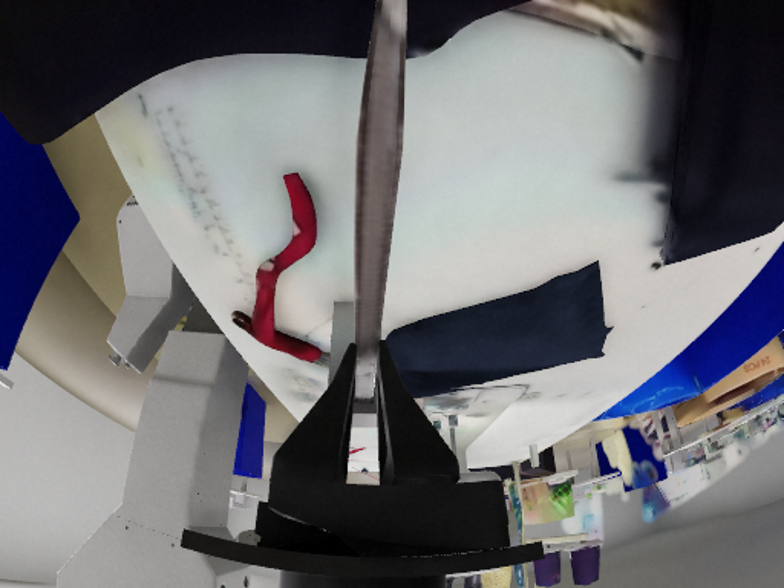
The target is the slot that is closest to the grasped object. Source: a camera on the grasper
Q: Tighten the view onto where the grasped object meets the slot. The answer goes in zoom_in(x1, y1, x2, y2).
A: zoom_in(300, 310, 460, 470)
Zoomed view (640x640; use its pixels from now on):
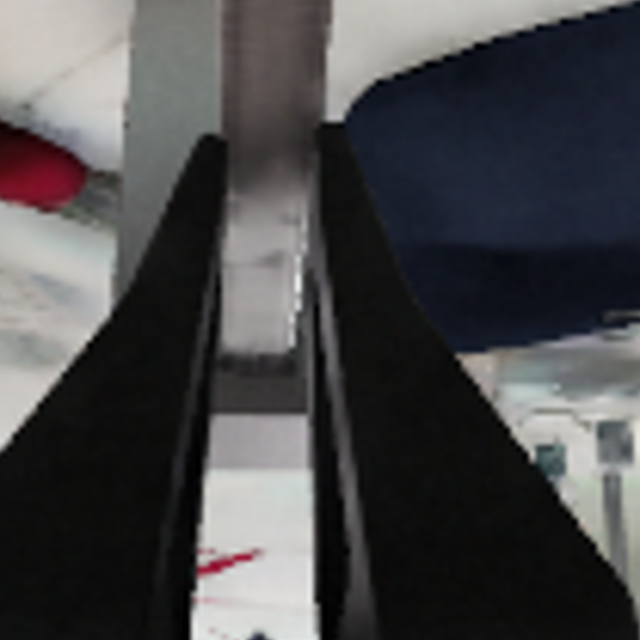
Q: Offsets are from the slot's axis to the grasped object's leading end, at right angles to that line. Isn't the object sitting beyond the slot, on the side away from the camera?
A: Yes
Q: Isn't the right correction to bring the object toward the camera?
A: Yes
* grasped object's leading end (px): (258,347)
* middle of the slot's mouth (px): (257,365)
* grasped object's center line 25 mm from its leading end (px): (261,293)
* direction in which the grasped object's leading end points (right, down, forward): [-0.09, 0.59, 0.80]
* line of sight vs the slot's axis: 19.5 deg
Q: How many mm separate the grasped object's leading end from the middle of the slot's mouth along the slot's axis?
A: Can't tell exactly from this far: about 0 to 19 mm. A closer look would help.
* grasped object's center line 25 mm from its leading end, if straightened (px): (258,290)
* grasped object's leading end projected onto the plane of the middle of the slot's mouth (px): (258,353)
